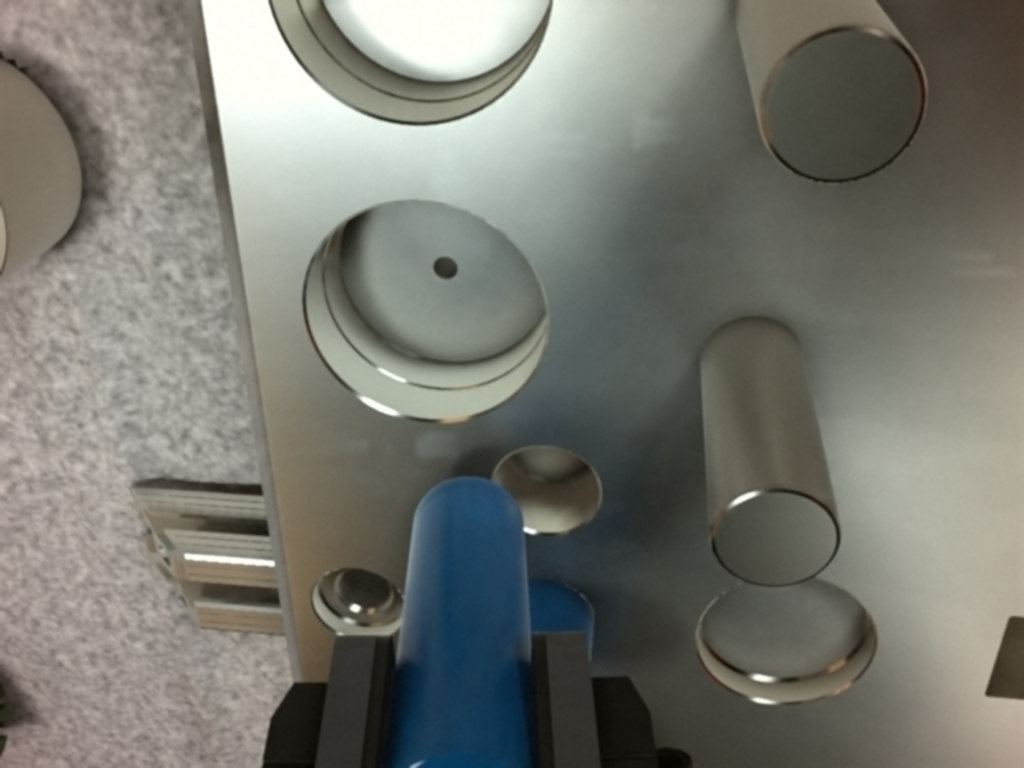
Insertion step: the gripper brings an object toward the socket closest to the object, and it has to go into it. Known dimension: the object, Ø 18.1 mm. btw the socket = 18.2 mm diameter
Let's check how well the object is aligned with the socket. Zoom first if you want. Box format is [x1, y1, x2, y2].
[160, 198, 730, 768]
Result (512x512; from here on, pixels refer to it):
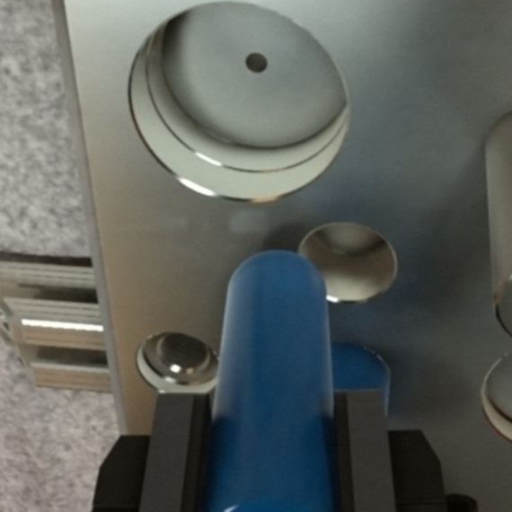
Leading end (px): (277, 291)
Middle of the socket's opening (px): (346, 263)
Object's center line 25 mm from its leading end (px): (275, 372)
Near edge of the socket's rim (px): (355, 224)
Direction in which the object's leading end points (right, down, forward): [-0.02, -0.39, 0.92]
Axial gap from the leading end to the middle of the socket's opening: 10 mm
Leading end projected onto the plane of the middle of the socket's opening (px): (286, 257)
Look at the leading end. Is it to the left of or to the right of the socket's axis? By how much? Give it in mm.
Left, 12 mm
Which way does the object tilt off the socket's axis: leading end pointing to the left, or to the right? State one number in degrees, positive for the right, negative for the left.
-7
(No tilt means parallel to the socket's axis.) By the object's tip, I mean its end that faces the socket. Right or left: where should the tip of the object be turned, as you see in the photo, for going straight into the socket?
right
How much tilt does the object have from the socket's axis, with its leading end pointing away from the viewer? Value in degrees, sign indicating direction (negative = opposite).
10
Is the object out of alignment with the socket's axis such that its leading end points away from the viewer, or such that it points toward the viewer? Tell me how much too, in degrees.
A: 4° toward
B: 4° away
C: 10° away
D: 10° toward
C
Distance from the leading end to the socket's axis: 12 mm
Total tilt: 12°
